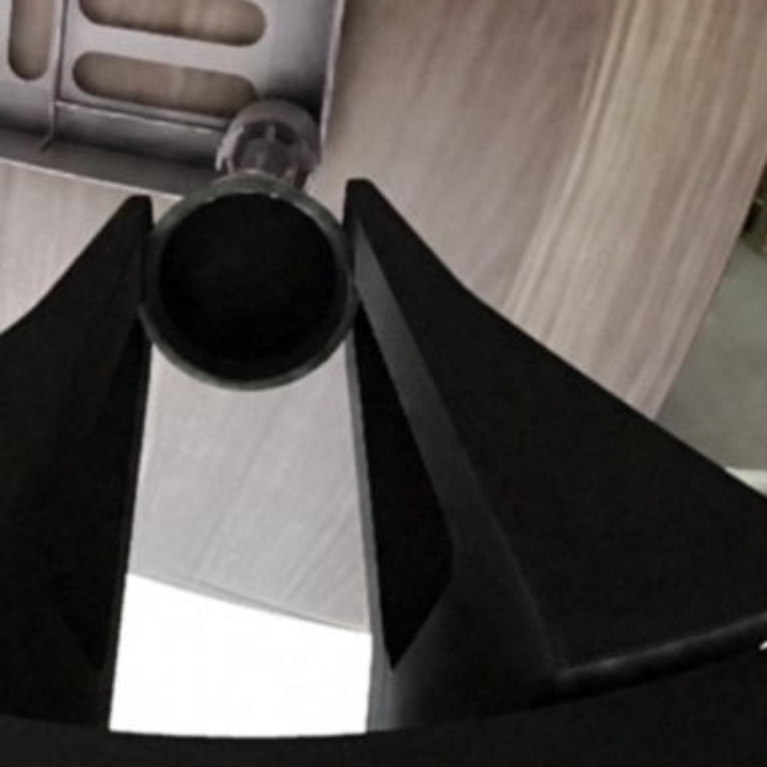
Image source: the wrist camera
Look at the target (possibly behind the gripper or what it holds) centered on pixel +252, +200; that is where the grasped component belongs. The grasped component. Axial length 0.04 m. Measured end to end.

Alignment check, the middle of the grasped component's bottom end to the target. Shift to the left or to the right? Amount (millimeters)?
left, 1.6 mm
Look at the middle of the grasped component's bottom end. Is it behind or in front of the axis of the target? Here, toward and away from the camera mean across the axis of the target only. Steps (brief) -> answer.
Leading end at (248, 236), target at (252, 200)
Gap along the axis ≈ 34.5 mm
Pushed straight on, it lands at (272, 170)
Its miss has a component of 34.7 px toward the viewer
Scale that way ≈ 4.37 px/mm
Offset = 34.7 / 4.37 = 7.9 mm
Final answer: in front
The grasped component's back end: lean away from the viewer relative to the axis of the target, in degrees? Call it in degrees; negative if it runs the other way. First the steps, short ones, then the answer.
If it were straight, the grasped component would be seen about 25° from end-on
It's seen about 10° from end-on
Its back end leans 25 - 10 = 15° toward the viewer, so its leading end points away from the viewer
Final answer: -15
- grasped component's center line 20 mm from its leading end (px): (248, 258)
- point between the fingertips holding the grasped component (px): (247, 220)
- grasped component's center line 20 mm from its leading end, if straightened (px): (229, 288)
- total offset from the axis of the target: 8.1 mm
